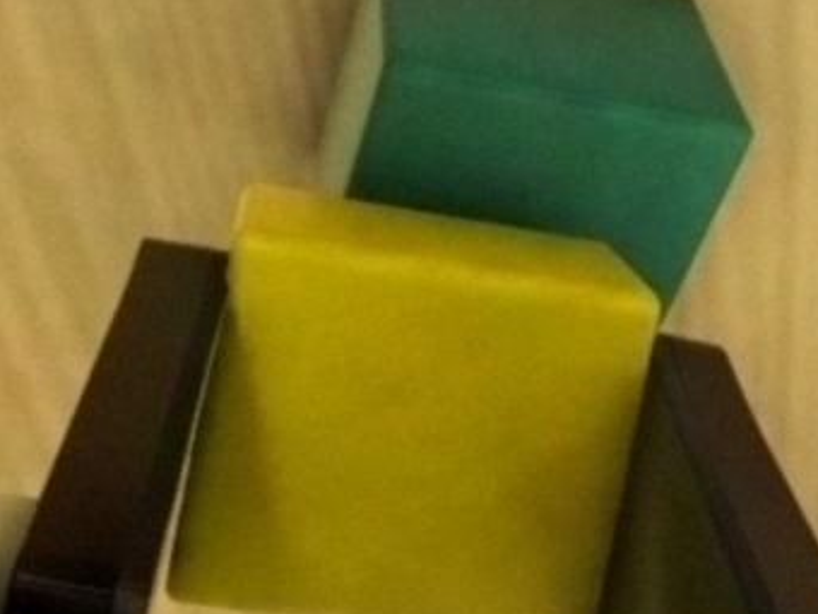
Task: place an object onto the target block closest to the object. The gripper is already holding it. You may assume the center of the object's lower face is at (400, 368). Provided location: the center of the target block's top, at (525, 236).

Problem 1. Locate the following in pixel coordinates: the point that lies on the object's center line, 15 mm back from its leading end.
(416, 438)

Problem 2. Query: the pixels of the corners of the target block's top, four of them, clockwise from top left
(384, 61), (763, 132), (640, 380), (303, 333)

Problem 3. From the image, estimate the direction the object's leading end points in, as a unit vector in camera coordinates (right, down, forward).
[-0.13, -0.05, 0.99]

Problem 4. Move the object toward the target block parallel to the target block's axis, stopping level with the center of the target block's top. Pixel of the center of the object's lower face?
(396, 283)

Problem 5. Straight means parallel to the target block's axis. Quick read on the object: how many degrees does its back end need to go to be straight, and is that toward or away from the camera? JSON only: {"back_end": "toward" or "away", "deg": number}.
{"back_end": "away", "deg": 27}

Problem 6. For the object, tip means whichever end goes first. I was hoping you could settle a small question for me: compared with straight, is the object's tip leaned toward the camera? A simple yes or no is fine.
No

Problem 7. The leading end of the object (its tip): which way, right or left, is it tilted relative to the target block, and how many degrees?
Left, 6°

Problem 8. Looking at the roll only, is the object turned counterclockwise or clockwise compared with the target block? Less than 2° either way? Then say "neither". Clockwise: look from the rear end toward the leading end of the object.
neither

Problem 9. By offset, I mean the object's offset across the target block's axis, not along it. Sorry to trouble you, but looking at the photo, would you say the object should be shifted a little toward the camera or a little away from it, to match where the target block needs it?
toward

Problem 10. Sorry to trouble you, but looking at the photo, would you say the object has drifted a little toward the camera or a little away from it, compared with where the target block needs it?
away

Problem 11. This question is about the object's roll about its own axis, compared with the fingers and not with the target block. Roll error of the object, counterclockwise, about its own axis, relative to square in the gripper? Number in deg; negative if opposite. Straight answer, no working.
2
